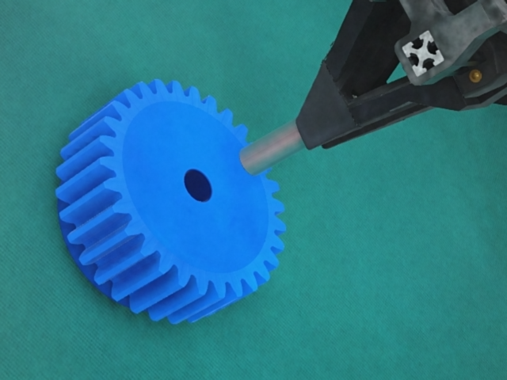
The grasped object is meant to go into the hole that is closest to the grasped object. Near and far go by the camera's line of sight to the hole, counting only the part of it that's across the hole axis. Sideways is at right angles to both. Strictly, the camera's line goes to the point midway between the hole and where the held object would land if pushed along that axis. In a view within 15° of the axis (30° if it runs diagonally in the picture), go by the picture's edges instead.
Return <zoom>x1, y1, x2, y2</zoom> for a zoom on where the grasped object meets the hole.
<zoom>160, 80, 330, 250</zoom>
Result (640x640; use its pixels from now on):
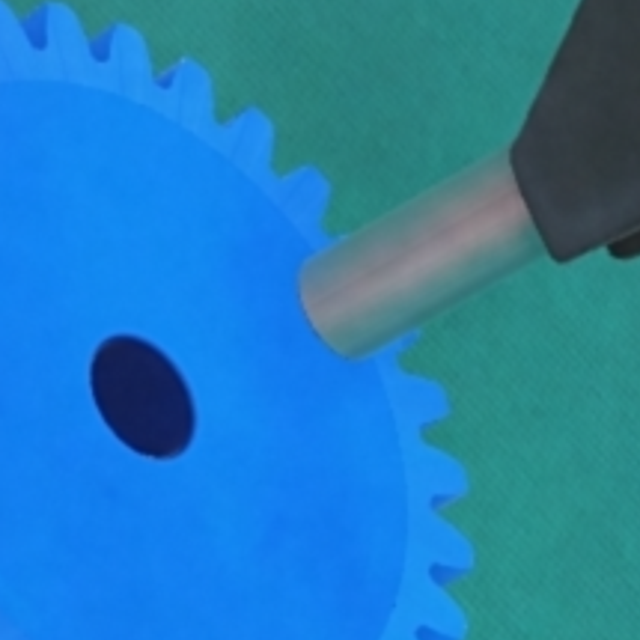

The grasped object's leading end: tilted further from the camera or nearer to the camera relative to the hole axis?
Nearer

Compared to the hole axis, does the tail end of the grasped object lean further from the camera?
Yes

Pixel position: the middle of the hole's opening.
(144, 396)

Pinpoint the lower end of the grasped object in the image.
(333, 310)

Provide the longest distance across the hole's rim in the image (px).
128 px

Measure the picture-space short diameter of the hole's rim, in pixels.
85 px

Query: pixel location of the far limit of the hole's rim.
(179, 373)

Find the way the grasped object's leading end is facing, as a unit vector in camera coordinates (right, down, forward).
[-0.75, 0.42, 0.51]

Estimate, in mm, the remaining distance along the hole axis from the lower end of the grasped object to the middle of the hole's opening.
29.5 mm

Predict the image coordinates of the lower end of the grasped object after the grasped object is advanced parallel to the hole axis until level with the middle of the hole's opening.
(155, 422)

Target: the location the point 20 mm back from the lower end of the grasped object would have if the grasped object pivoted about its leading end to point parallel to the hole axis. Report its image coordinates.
(462, 229)
